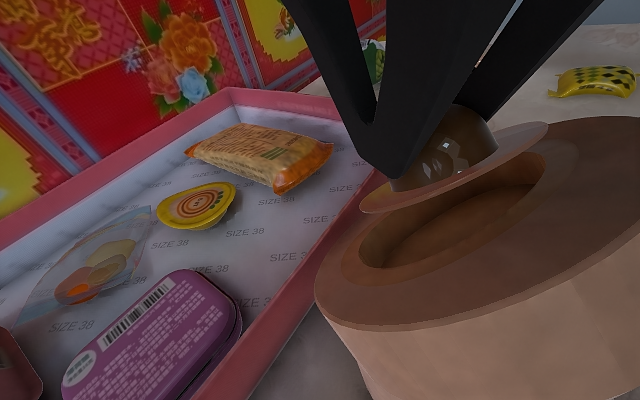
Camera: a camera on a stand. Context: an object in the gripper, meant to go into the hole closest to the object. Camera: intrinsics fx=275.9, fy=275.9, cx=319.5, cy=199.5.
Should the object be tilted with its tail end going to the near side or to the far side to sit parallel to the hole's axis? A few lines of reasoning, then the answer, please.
If it were straight, the object would be seen about 75° from end-on
It's seen about 78° from end-on
Its tail end leans 78 - 75 = 3° to the far side, so its leading end points to the near side
Answer: Near side
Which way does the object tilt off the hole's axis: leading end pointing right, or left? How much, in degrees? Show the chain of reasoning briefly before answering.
Leading end at [443, 169]
10 mm back along its center line: [428, 136]
If it were straight, that would be at [424, 138]
The difference has a component of 4.3 px right
At about 4.11 px/mm, that's 4.3 / 4.11 = 1.0 mm
Its tail end leans asin(1.0 / 10) = 6° that way, so its leading end points left
Answer: 6 deg left
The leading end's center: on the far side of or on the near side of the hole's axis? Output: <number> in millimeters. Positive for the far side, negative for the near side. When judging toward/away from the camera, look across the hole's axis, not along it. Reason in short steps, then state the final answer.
Leading end at [443, 169], hole at [439, 206]
Gap along the axis ≈ 7.6 mm
Pushed straight in, it lands at [457, 192]
Its miss has a component of 4.0 px to the far side
Scale that way ≈ 1.31 px/mm
Offset = 4.0 / 1.31 = 3.1 mm
Answer: 3.1
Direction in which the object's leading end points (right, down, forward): [0.46, 0.88, 0.11]
